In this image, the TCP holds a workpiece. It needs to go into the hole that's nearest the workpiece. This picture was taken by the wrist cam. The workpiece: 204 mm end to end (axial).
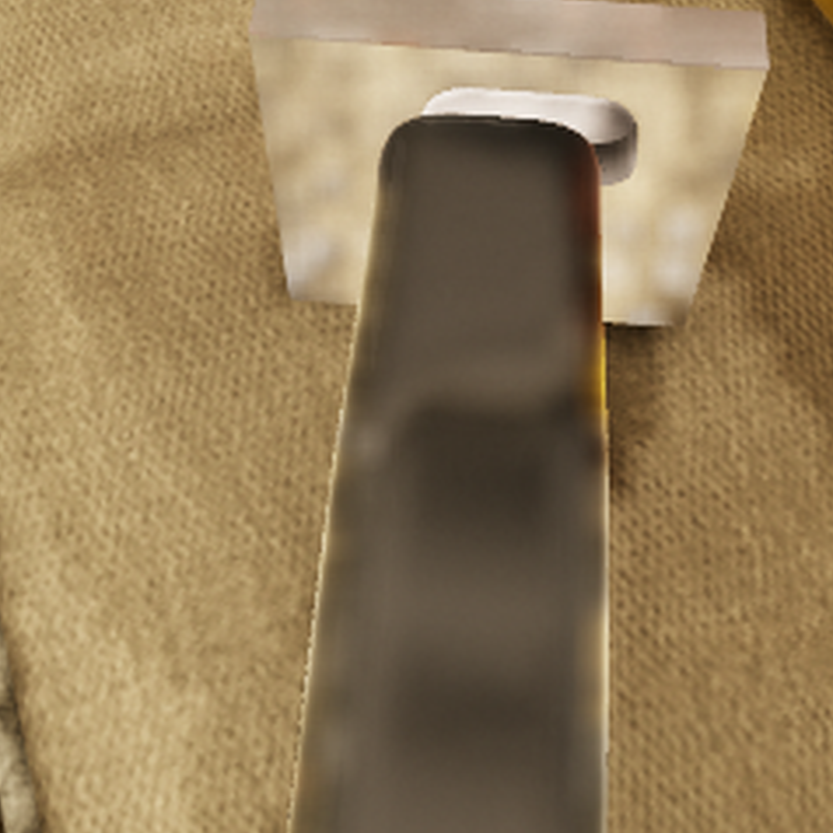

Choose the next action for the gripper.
Tilt the workpiece's tail end 4 degrees toward the viewer, pivoting on its leading end. Move the workpiece 7 mm to the right and 3 mm away from the viewer. Then guide it straight in.

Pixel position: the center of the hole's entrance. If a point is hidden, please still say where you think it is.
(527,141)

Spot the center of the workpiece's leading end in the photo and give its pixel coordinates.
(491,145)

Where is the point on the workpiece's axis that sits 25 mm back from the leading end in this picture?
(484,250)

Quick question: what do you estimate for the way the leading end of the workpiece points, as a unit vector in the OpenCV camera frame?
[0.06, -0.93, 0.35]

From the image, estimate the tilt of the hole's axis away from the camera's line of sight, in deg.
40

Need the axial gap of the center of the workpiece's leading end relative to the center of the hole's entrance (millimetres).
5

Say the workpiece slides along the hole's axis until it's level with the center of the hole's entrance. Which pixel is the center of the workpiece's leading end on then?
(492,126)

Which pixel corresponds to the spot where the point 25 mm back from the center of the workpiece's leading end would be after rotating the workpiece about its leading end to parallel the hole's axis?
(484,242)

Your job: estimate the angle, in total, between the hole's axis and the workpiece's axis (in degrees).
4
